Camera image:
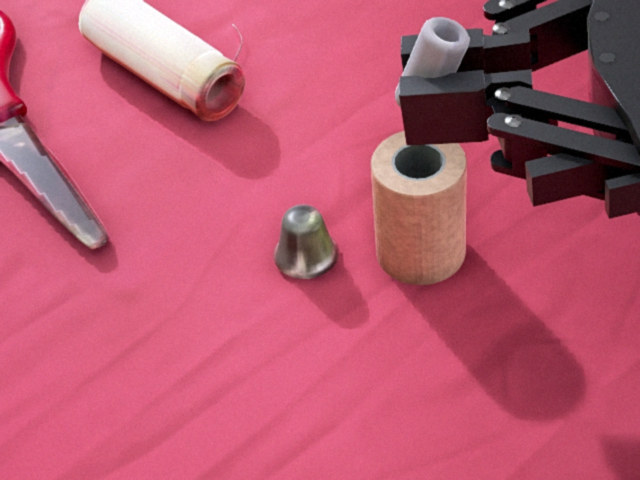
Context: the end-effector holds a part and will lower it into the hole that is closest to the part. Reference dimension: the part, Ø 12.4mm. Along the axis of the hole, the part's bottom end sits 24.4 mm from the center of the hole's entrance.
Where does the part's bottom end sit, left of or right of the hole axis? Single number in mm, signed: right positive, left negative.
0
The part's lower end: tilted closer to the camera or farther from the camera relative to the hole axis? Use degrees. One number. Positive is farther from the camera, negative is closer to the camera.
0.5
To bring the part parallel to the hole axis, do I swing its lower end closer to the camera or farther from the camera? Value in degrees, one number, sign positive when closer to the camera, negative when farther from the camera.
0.5
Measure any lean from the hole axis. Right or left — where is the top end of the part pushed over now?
It is pushed over to the right.
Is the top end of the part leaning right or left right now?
Right
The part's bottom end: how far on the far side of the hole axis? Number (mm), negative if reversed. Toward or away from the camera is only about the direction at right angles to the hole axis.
-3
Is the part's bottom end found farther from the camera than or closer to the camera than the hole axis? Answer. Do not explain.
closer
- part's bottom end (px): [416, 102]
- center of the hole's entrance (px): [418, 161]
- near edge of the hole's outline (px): [419, 178]
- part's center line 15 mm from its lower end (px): [434, 60]
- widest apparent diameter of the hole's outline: 48 px
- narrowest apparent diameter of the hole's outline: 33 px
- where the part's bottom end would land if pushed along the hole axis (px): [417, 167]
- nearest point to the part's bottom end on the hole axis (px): [416, 95]
